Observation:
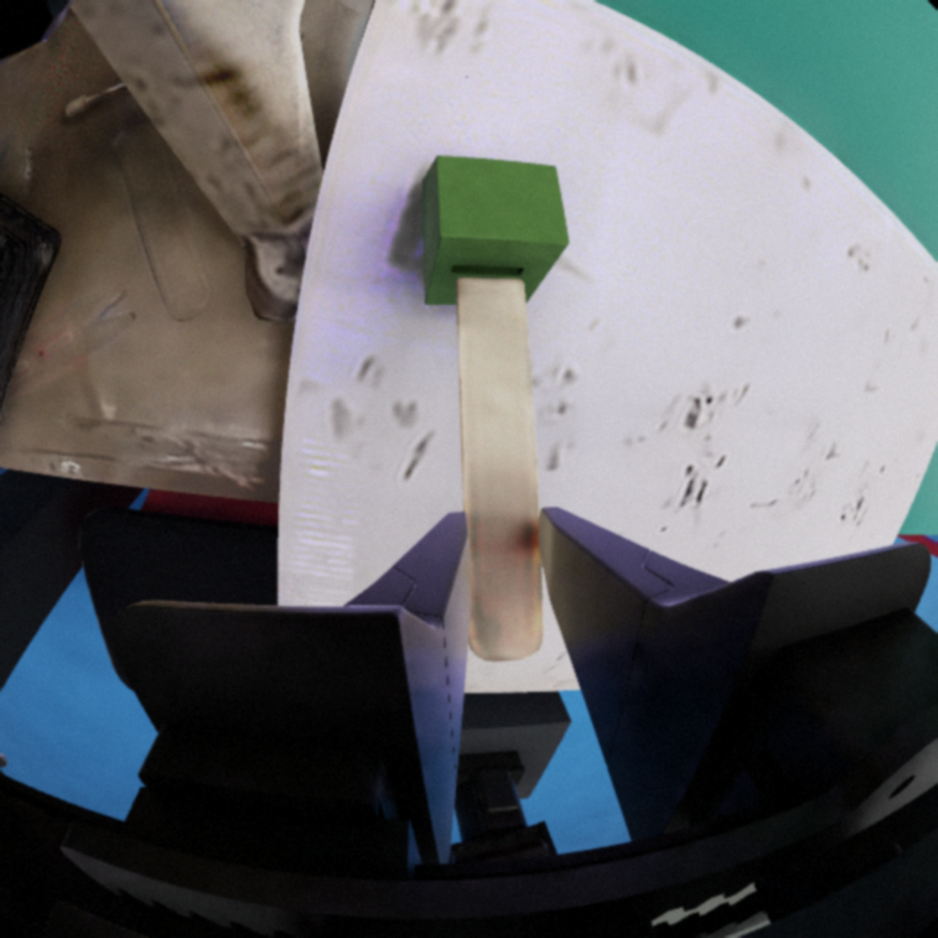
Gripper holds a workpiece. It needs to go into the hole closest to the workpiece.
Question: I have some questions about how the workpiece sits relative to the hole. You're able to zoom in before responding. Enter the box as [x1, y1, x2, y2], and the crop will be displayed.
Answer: [350, 150, 700, 500]
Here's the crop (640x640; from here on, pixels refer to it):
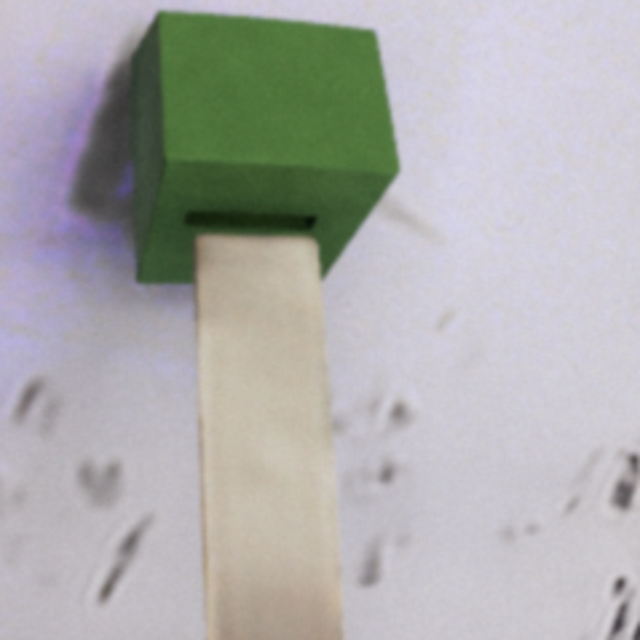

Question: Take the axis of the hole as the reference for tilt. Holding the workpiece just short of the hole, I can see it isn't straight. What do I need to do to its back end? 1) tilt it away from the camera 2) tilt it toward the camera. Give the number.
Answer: 1

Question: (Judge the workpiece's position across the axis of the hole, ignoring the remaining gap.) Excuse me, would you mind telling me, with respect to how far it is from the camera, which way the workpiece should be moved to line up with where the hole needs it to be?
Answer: Farther from the camera

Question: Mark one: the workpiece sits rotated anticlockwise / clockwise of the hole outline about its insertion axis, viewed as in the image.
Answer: anticlockwise

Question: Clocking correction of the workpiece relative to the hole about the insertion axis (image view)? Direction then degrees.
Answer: CW 4.9 deg

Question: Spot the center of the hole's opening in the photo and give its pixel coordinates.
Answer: (250, 220)

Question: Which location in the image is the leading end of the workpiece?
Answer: (254, 238)

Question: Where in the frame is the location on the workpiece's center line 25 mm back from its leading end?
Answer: (264, 397)

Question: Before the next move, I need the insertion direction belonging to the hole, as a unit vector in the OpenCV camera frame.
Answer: [-0.06, -0.99, 0.08]

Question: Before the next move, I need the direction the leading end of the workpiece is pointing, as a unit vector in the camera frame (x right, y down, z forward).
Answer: [-0.04, -0.99, 0.14]

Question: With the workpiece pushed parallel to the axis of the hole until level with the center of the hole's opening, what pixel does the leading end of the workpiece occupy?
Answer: (252, 204)

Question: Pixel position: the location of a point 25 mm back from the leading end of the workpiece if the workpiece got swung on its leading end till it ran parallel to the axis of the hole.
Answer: (267, 400)
